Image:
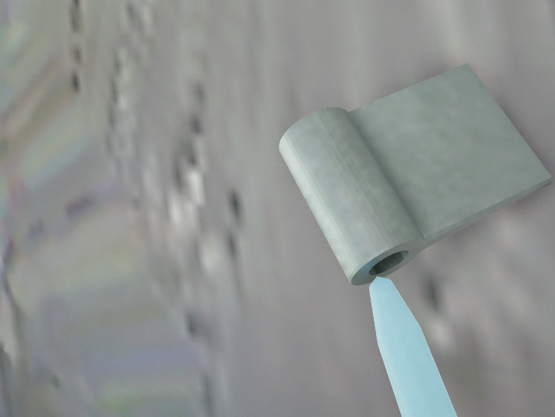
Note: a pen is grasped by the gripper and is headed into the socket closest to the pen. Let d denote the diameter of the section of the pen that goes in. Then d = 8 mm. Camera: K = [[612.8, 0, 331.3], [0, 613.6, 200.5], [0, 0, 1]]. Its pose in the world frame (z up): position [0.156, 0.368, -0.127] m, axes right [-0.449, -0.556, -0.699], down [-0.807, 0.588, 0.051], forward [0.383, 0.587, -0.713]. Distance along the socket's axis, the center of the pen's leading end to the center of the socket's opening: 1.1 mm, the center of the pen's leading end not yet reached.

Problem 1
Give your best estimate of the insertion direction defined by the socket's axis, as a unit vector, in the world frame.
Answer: [1.00, 0.00, 0.00]
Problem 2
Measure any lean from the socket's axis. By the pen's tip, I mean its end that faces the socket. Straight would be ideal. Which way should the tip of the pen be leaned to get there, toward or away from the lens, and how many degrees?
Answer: Toward the lens, 17°
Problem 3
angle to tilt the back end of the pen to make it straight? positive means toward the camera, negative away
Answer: -17°
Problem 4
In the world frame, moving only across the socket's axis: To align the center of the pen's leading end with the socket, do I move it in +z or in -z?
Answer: -z
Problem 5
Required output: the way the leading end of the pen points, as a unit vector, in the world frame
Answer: [0.95, 0.08, -0.31]
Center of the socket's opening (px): (388, 262)
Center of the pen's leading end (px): (377, 276)
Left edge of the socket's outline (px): (368, 274)
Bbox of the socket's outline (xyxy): [368, 250, 408, 275]
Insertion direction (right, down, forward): [-0.45, -0.81, 0.38]
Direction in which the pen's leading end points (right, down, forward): [-0.25, -0.73, 0.63]
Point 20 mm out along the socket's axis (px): (443, 358)
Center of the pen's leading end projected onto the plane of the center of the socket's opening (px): (374, 271)
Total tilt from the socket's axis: 19°
